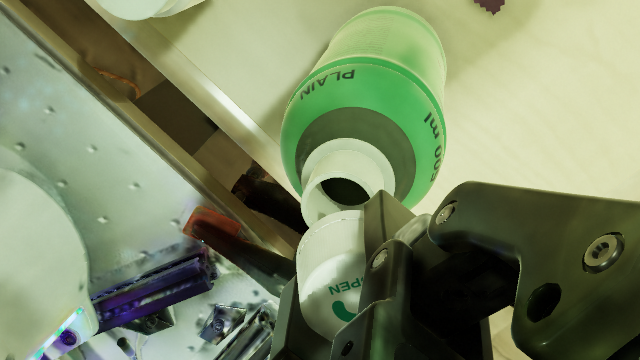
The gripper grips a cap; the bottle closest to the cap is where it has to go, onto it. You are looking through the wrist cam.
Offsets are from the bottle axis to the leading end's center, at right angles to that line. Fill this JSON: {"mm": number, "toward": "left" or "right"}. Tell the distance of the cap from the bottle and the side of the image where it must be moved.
{"mm": 7.4, "toward": "left"}
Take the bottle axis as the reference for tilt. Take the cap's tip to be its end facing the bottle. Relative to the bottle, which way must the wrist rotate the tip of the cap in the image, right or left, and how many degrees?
Right, 13 degrees
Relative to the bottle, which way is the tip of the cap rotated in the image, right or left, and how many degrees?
Left, 13 degrees
